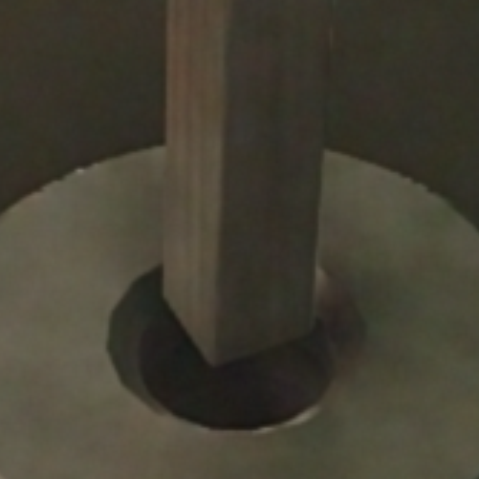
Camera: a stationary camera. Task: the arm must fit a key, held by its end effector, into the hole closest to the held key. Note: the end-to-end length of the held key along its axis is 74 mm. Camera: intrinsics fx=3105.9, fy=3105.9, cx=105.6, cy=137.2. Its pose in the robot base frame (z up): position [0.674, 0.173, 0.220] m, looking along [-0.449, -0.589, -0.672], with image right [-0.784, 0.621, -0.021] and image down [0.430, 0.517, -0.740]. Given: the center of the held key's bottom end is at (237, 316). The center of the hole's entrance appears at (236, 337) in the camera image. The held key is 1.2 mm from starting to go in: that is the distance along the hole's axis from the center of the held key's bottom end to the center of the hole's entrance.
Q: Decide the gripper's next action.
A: It's lined up and straight, so guide it straight in.

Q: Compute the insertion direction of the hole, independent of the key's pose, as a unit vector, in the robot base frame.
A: [0.00, 0.00, -1.00]

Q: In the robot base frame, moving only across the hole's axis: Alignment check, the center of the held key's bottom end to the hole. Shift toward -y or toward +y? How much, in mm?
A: 0.5 mm +y

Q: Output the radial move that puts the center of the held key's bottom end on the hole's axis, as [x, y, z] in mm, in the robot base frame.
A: [0.5, 0.5, 0.0]

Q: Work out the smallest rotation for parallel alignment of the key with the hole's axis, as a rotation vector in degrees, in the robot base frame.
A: [1, 1, 0]
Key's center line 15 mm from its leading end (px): (244, 155)
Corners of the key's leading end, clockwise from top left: (158, 296), (262, 261), (317, 337), (211, 374)
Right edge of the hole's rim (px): (358, 338)
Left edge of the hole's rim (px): (115, 335)
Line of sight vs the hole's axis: 44 deg
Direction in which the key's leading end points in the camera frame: [0.00, 0.73, 0.68]
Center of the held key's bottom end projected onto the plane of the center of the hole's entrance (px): (237, 329)
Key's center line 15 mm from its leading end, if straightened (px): (239, 154)
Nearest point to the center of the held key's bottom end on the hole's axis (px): (236, 324)
